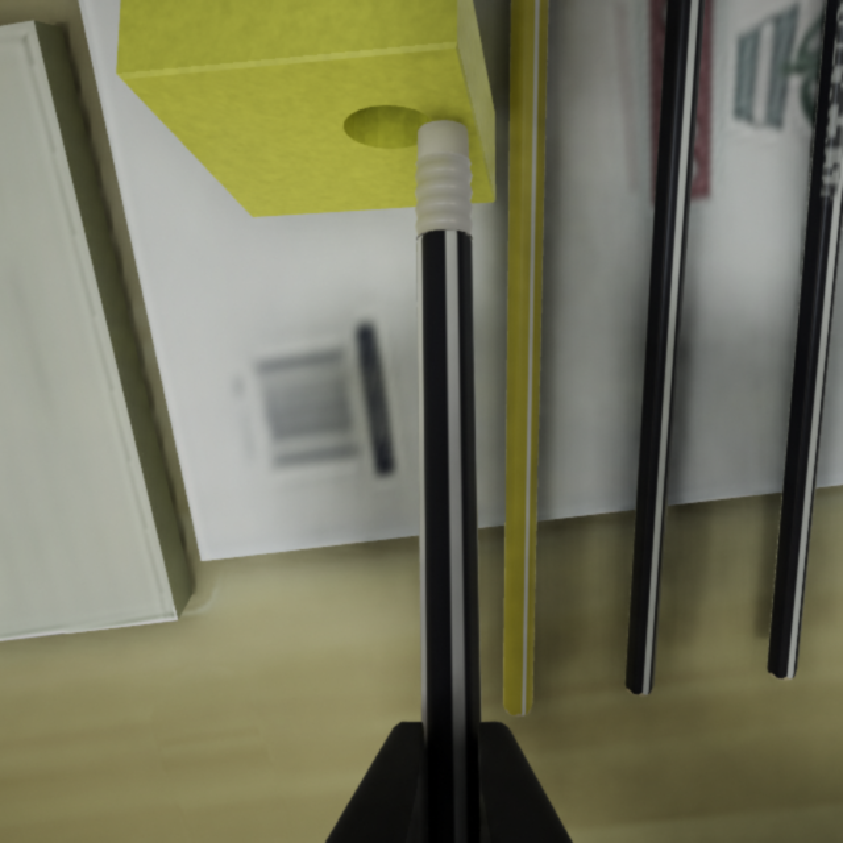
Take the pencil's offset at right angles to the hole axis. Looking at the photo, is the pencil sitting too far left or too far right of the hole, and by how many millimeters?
Too far right, 7.0 mm
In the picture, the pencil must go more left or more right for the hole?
More left
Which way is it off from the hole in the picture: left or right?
Right
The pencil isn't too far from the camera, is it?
No, it isn't.
